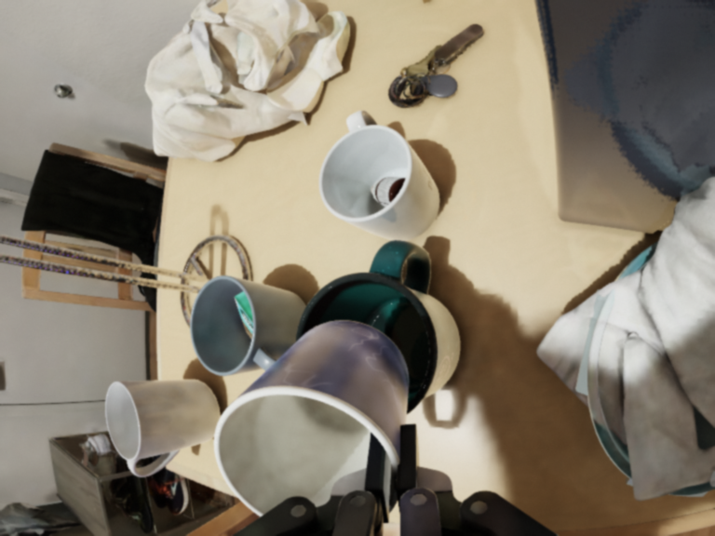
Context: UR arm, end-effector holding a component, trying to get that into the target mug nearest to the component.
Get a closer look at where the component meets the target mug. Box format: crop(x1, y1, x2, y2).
crop(220, 166, 590, 536)
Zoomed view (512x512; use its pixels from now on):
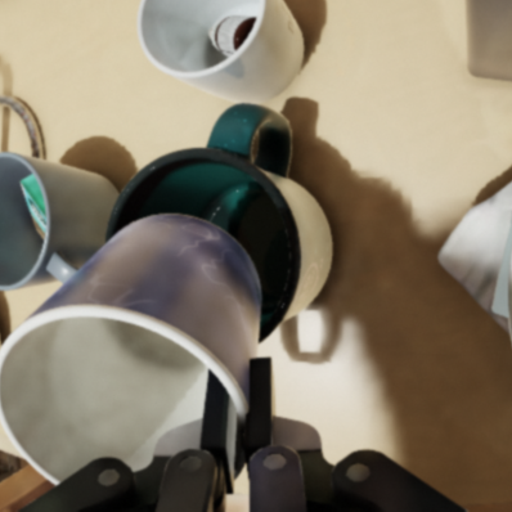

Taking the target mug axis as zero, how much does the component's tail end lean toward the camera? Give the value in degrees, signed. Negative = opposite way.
14

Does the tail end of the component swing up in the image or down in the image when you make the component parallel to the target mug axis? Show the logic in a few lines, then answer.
Leading end at [176, 294]
50 mm back along its center line: [148, 352]
If it were straight, that would be at [107, 310]
The difference has a component of 47.8 px down in the image
At about 2.76 px/mm, that's 47.8 / 2.76 = 17.3 mm
Its tail end leans asin(17.3 / 50) = 20° that way, so its leading end points up in the image
=> Up

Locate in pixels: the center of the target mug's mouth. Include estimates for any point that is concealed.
[192, 255]

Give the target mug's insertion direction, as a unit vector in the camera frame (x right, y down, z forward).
[0.47, 0.14, 0.87]

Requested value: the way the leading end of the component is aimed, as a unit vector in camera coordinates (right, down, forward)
[0.17, -0.14, 0.98]

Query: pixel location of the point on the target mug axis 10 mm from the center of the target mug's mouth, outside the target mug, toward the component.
[182, 256]

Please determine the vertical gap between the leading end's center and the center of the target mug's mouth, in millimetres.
17.3 mm

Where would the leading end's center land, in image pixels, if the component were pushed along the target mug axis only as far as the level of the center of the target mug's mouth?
[194, 290]
